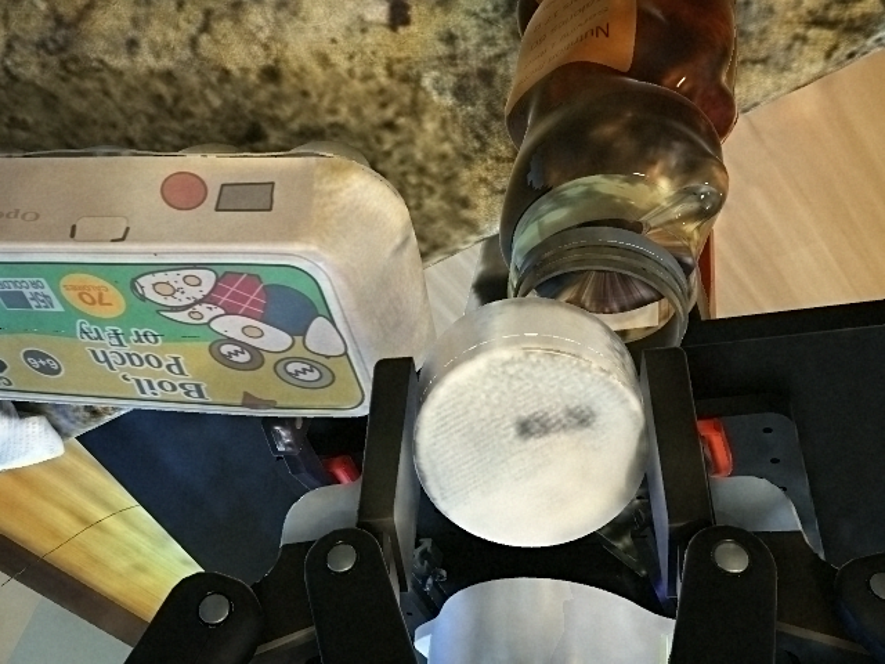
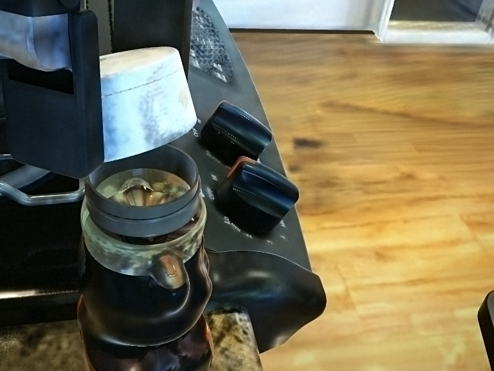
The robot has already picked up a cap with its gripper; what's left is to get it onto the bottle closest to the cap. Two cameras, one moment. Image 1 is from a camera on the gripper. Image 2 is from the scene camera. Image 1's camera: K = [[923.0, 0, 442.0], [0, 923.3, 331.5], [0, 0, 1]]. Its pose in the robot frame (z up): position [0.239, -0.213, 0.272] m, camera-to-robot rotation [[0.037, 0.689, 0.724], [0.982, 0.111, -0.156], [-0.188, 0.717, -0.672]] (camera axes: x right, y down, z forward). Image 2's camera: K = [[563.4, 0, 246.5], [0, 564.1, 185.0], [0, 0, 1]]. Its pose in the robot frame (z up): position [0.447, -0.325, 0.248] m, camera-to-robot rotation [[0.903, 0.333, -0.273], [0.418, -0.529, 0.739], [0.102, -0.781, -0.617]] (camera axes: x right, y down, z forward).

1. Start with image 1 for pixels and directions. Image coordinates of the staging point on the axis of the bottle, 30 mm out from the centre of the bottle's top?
(584, 451)
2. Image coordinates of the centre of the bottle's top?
(596, 328)
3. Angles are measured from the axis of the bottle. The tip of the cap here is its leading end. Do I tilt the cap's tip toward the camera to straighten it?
Yes.
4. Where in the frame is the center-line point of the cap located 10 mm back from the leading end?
(528, 425)
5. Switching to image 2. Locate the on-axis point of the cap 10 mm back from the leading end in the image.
(110, 99)
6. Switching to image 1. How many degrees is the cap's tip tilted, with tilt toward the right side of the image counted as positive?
-7°
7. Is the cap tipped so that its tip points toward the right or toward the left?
Its tip points toward the left.
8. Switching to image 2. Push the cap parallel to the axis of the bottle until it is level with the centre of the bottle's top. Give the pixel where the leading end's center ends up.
(123, 192)
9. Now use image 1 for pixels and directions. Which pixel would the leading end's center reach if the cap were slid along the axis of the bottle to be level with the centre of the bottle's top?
(539, 324)
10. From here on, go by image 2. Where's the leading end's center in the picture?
(121, 136)
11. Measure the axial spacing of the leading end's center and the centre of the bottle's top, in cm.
1.92 cm
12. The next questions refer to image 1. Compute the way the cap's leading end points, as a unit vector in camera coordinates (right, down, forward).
[0.06, -0.42, 0.91]
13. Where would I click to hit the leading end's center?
(527, 398)
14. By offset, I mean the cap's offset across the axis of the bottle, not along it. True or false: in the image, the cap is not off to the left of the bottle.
False
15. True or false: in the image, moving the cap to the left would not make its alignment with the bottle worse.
False
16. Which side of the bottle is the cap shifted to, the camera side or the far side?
The far side, 1.0 mm.
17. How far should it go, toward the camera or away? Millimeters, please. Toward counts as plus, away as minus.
+1.0 mm
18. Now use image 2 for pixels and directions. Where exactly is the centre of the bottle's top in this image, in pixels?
(143, 171)
